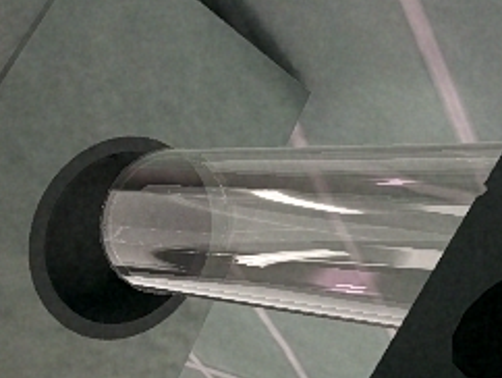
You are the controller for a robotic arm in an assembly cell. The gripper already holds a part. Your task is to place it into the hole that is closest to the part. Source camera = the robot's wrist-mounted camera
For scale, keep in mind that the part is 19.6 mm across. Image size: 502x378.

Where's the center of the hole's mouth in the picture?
(127, 236)
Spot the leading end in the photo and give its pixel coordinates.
(168, 219)
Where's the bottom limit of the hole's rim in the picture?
(111, 324)
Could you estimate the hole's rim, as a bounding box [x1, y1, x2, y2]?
[44, 151, 199, 324]
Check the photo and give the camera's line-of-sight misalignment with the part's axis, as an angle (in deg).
29
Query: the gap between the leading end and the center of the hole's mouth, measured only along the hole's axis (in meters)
0.003
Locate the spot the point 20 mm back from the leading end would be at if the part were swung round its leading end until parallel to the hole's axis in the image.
(267, 227)
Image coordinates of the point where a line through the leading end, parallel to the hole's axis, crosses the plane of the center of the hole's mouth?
(156, 218)
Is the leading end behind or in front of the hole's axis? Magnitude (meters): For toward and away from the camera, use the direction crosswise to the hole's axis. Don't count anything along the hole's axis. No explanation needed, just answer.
0.004 m behind
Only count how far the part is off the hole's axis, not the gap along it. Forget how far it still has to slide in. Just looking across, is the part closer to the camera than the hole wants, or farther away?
farther away
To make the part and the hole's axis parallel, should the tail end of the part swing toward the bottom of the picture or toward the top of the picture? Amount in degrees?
0°
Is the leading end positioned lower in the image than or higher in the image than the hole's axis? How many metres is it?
0.003 m higher
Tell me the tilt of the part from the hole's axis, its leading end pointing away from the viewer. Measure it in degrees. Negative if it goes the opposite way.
7
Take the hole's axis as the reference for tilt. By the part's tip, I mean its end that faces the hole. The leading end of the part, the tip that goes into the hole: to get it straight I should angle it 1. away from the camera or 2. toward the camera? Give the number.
2
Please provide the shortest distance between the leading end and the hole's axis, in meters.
0.005
